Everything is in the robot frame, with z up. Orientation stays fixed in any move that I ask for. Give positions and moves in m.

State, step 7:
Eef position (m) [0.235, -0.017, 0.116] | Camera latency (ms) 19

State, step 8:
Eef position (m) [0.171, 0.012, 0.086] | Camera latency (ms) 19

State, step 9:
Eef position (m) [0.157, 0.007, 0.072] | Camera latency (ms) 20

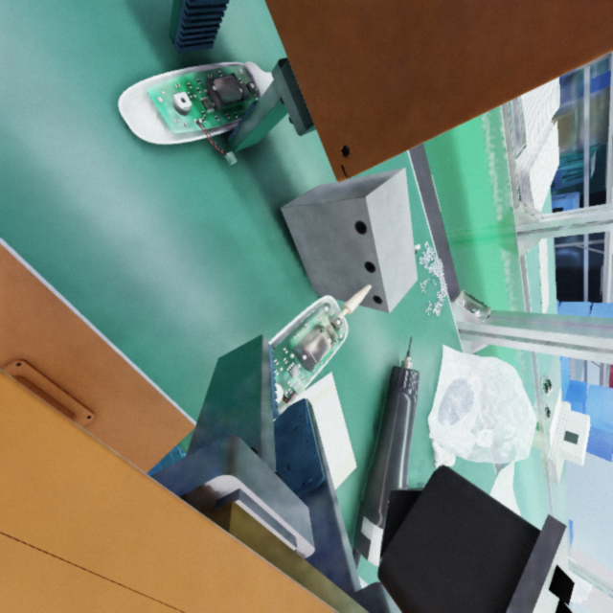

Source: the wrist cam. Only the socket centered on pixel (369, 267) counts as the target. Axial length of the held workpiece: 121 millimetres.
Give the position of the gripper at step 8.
[0.171, 0.012, 0.086]
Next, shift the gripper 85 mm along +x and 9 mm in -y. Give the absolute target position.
[0.242, -0.002, 0.072]
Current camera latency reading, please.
20 ms
